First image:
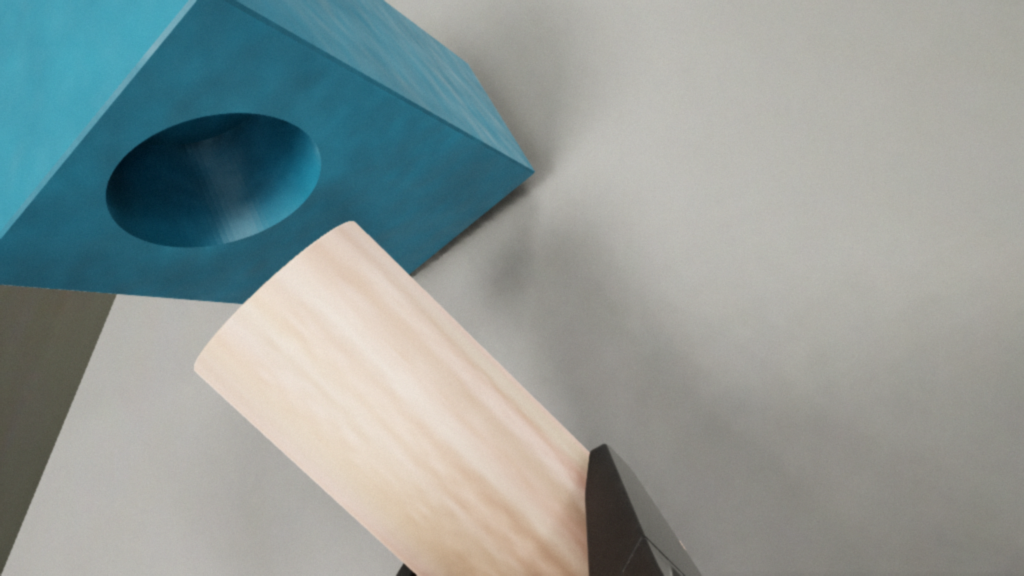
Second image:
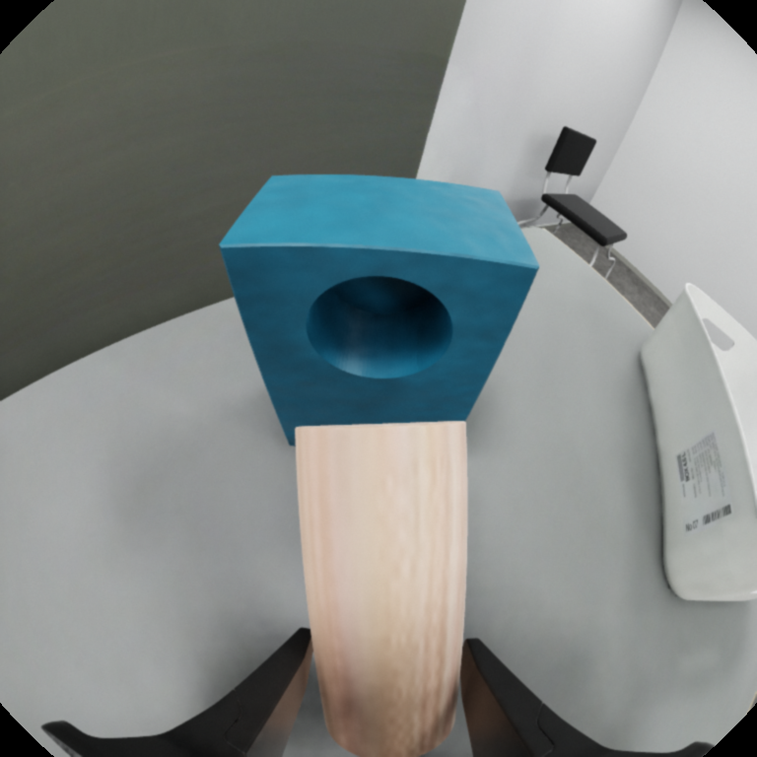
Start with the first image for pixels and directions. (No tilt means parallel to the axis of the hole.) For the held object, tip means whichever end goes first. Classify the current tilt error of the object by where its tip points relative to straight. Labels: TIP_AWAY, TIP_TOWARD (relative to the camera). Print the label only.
TIP_TOWARD

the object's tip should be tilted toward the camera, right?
no

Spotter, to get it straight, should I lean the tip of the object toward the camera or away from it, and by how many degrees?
Away from the camera, 19°

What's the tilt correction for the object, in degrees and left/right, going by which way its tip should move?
23° right

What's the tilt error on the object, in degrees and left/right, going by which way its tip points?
23° left

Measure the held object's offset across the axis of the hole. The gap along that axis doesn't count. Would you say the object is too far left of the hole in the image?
No
